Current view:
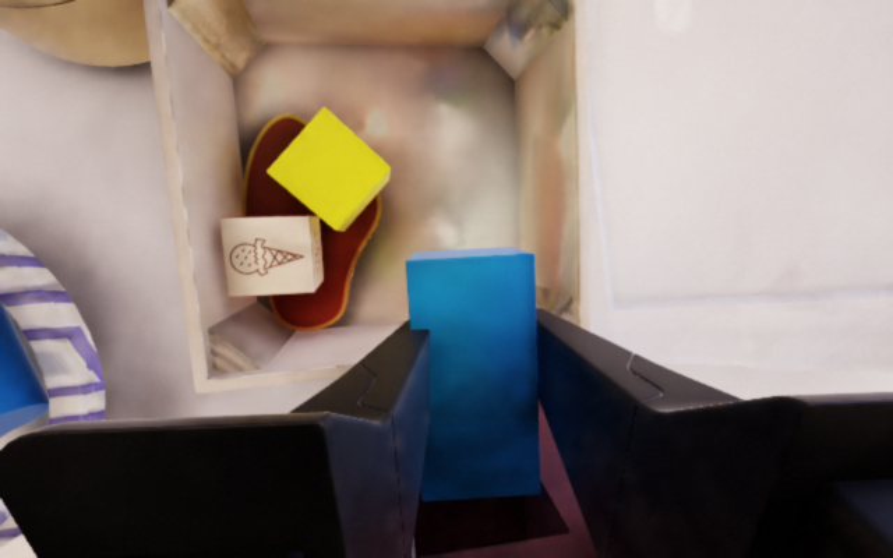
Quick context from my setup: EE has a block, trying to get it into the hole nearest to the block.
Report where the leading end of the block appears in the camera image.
(475, 463)
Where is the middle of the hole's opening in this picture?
(477, 492)
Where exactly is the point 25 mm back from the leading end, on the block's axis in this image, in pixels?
(471, 377)
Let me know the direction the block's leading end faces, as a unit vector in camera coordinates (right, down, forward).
[0.05, 0.99, 0.13]
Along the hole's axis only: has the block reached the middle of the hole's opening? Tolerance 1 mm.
yes
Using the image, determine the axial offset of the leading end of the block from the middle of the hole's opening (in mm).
0.6
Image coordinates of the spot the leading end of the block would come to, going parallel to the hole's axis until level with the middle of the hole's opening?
(476, 465)
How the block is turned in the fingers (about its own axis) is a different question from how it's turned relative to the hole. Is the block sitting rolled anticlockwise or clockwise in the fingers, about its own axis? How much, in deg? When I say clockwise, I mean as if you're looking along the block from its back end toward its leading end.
0°
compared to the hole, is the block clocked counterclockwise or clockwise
clockwise
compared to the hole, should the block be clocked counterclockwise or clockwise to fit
counterclockwise
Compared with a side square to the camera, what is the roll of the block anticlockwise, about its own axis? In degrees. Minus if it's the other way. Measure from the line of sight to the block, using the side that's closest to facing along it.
4
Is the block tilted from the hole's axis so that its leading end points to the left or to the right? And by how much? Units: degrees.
1° left
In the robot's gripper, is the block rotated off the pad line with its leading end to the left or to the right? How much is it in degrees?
1° right
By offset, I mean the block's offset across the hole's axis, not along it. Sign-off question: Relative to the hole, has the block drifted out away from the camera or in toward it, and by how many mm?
Out away from the camera, 11.4 mm
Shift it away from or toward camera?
Toward
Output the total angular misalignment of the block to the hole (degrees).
1
